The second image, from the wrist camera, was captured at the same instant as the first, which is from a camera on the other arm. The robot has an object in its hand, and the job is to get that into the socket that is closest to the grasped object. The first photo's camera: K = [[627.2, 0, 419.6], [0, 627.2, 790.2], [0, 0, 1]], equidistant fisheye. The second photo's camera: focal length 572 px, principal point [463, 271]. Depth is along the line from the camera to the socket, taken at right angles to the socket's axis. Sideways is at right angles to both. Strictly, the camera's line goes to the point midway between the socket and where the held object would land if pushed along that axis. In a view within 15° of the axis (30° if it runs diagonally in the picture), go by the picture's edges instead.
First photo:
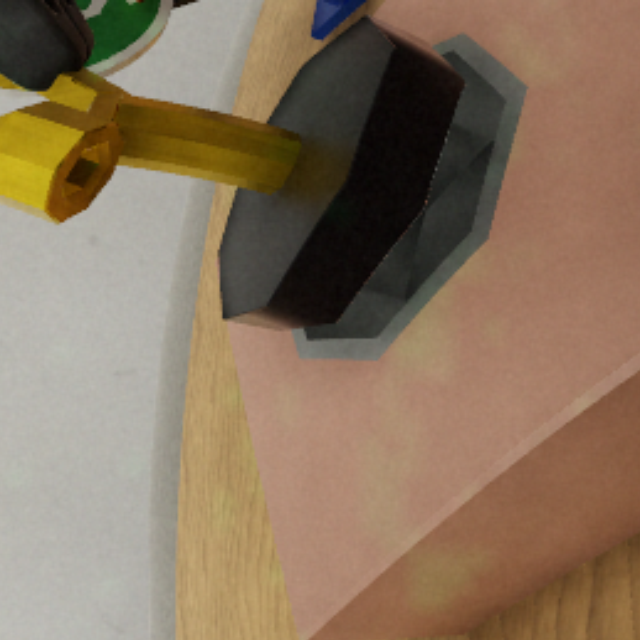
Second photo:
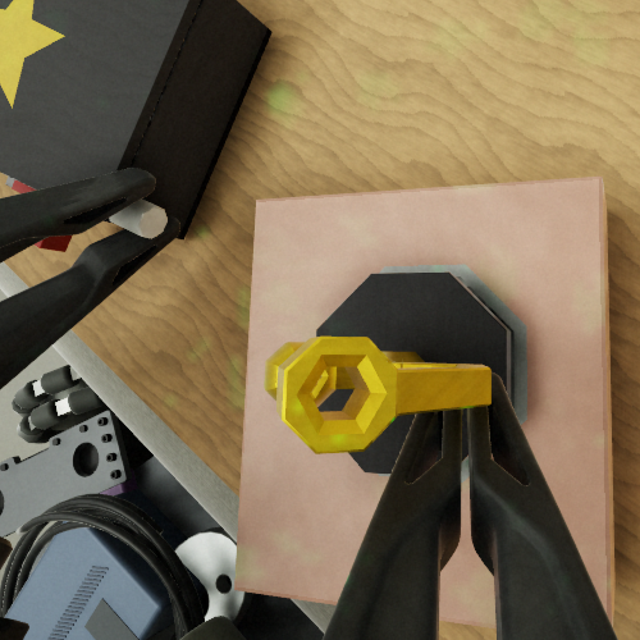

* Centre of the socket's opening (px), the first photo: [373, 192]
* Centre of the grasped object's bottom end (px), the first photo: [351, 185]
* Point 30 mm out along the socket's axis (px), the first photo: [163, 140]
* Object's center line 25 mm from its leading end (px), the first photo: [174, 138]
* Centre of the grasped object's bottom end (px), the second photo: [418, 370]
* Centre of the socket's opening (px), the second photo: [422, 369]
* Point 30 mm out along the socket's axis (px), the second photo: [372, 375]
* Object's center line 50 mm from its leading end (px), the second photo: [335, 378]
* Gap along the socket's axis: 3.5 mm
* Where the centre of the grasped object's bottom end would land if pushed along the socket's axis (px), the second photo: [423, 369]
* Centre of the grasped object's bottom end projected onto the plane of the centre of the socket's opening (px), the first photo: [372, 192]
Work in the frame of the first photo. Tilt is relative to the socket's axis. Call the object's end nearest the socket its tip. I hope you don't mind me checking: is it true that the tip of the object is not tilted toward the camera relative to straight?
No
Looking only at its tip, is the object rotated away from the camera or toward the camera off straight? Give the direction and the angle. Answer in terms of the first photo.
Toward the camera, 4.6°
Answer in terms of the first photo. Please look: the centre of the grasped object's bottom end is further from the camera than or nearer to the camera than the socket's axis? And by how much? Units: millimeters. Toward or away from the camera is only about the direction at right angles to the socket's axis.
Further, 0.3 mm
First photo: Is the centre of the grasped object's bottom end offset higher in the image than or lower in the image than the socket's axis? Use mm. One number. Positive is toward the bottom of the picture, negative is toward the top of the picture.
-0.1
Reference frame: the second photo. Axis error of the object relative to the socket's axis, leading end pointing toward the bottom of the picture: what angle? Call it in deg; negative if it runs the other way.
0.2
